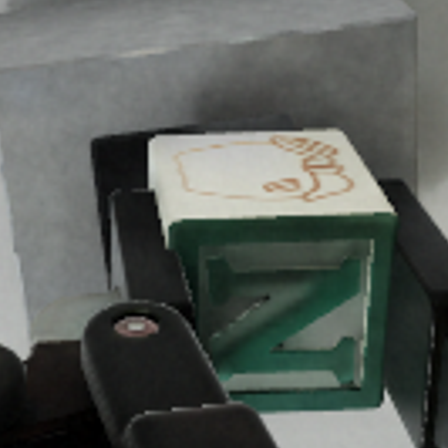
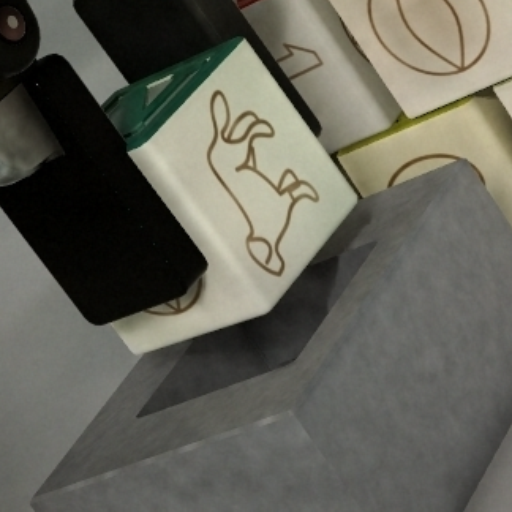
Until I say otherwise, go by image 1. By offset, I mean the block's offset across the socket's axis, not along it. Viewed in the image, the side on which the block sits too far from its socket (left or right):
Right
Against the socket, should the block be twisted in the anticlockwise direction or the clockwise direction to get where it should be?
anticlockwise
